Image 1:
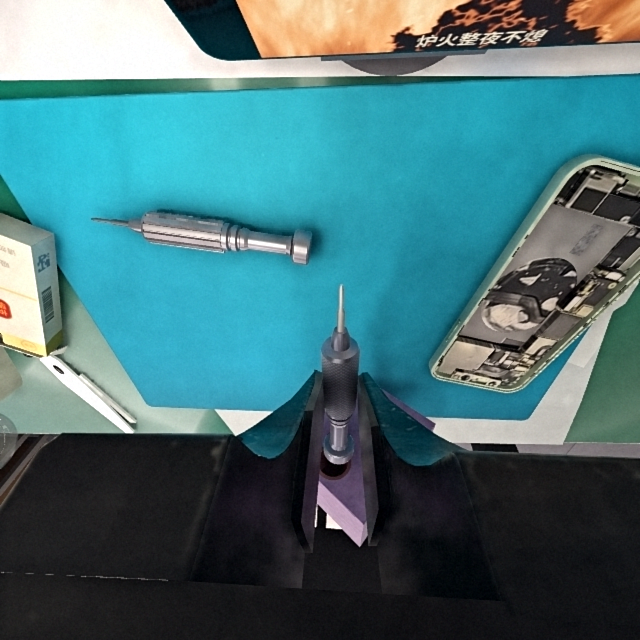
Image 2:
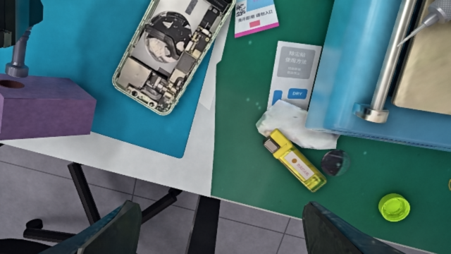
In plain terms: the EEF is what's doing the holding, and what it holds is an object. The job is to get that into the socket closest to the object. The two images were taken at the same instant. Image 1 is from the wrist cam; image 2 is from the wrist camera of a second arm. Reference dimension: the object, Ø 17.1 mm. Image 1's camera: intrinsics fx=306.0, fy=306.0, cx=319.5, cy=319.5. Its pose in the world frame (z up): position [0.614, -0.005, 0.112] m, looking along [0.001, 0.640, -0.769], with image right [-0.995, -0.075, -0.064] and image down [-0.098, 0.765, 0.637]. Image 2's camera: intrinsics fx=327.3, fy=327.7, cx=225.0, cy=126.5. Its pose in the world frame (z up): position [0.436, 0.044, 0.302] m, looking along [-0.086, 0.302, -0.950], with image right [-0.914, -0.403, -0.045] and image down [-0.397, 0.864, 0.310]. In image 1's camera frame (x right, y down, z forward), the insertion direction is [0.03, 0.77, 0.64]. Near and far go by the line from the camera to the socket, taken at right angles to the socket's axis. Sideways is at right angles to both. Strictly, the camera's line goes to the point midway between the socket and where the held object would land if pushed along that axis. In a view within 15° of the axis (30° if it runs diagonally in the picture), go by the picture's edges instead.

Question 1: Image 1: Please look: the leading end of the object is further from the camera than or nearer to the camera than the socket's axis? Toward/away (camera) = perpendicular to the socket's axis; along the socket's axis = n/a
further
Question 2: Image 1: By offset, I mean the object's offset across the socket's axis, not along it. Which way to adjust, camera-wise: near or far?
Near.
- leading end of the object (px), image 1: (338, 450)
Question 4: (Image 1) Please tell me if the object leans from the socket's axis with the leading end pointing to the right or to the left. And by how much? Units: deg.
0°
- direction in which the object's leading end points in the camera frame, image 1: [0.03, 0.77, 0.63]
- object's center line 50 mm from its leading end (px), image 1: (339, 397)
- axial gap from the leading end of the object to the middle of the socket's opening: 9 mm
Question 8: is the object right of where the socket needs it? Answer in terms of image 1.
yes
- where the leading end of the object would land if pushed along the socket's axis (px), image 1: (338, 458)
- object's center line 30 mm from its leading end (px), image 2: (20, 40)
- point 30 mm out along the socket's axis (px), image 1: (332, 434)
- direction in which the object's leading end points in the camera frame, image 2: [-0.31, 0.90, 0.31]
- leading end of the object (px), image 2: (16, 74)
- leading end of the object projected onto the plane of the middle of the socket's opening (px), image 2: (15, 84)
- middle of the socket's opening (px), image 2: (10, 84)
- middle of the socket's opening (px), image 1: (332, 461)
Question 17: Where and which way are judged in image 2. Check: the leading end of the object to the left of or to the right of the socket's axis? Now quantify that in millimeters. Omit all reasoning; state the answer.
right, 4 mm
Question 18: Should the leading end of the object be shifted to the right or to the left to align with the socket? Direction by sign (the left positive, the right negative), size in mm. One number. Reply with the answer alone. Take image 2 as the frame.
4
